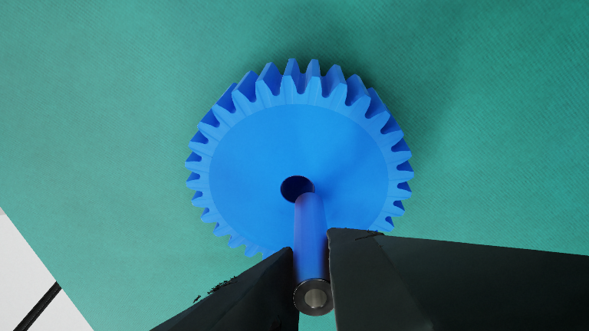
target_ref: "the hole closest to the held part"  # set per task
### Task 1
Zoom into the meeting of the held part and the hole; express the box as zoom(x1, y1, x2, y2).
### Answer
zoom(210, 120, 390, 300)
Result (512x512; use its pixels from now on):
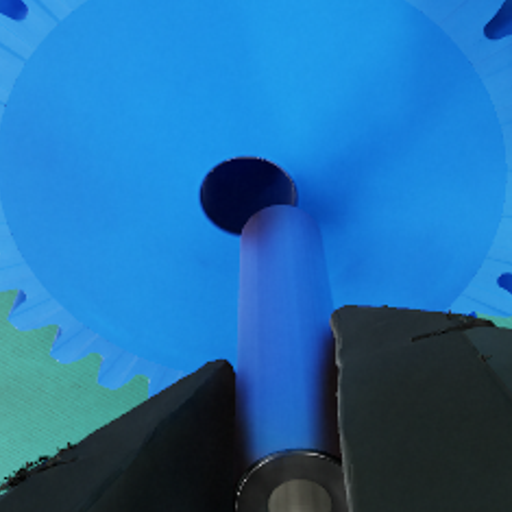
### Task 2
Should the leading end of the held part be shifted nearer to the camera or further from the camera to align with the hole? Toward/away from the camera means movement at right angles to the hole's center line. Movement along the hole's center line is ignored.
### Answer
Nearer
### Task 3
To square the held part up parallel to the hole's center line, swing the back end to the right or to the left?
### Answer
Left
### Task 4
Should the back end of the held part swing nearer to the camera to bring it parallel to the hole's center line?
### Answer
No
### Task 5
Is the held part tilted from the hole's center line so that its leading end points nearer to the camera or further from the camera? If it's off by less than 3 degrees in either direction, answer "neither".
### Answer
Further
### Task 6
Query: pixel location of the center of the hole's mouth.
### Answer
(248, 198)
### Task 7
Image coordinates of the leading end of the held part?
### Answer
(281, 241)
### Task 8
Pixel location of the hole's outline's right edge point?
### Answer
(294, 200)
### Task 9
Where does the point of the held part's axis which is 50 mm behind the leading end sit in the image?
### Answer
(298, 481)
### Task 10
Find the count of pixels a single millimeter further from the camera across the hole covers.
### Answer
5.5
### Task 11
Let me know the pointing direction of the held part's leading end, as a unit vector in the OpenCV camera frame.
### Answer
[0.01, -0.32, 0.95]
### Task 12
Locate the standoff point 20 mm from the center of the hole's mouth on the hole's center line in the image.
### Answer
(242, 284)
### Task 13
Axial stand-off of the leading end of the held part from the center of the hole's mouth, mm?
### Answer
6 mm
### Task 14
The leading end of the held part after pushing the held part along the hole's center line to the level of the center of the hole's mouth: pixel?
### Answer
(281, 217)
